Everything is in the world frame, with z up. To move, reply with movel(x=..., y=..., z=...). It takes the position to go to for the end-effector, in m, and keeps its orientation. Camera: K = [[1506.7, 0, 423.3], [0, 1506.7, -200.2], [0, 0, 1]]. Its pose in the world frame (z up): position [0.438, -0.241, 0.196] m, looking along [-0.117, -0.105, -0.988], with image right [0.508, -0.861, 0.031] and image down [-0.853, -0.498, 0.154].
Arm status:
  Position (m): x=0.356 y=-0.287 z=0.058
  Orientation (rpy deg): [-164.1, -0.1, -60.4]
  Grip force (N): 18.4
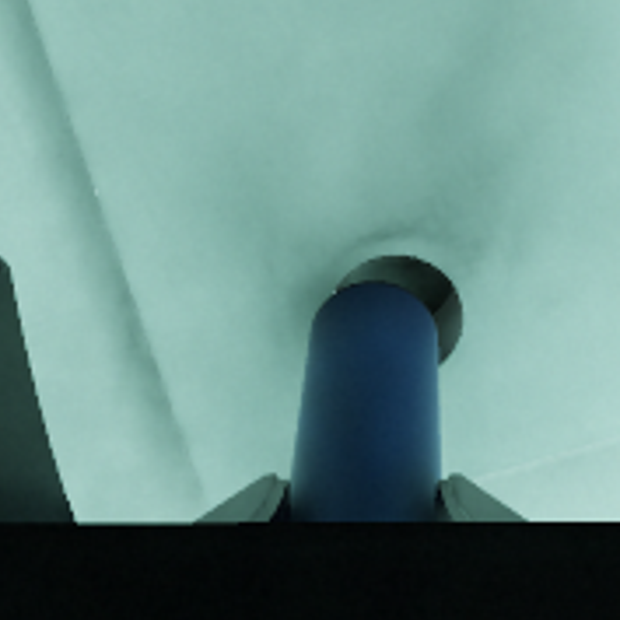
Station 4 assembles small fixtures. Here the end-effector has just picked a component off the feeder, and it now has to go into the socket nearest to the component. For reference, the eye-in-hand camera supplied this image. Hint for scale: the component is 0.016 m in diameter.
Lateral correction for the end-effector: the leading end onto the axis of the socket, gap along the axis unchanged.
movel(x=0.359, y=-0.288, z=0.058)
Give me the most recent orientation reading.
[-164.1, -0.1, -60.4]
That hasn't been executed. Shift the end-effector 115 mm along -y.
movel(x=0.356, y=-0.402, z=0.058)
